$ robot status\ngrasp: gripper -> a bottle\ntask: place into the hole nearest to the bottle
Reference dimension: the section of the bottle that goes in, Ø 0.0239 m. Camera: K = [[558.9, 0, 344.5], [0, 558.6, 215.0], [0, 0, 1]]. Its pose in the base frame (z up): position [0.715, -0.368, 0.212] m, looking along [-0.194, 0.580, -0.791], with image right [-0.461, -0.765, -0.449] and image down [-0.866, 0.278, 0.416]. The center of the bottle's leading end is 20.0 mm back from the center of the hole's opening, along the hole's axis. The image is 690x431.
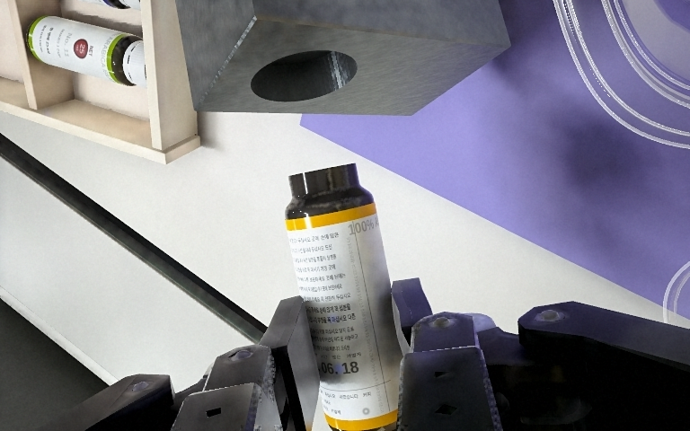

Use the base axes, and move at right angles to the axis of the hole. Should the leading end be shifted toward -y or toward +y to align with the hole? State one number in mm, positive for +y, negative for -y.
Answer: -8
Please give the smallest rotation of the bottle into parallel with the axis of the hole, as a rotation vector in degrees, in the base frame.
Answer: [4, 11, 9]
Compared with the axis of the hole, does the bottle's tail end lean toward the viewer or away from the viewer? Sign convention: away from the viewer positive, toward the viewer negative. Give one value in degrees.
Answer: 15
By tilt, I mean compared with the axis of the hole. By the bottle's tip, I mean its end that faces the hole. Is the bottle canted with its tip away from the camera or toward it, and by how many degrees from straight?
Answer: Tip toward the camera, 15°
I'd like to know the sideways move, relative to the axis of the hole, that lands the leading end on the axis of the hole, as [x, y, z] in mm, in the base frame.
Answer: [4.6, -8.4, 9.0]
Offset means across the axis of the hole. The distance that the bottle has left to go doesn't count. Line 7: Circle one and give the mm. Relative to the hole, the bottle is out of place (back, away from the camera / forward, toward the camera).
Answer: Back, away from the camera, 13 mm
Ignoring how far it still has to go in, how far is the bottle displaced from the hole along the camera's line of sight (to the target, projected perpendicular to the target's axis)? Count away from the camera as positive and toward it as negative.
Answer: +13 mm
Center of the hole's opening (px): (304, 78)
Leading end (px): (321, 169)
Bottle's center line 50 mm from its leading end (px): (357, 352)
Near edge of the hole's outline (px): (299, 52)
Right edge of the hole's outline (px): (357, 67)
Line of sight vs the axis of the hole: 65 degrees
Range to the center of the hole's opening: 14.2 cm
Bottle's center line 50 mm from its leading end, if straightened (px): (362, 361)
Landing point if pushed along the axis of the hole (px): (307, 99)
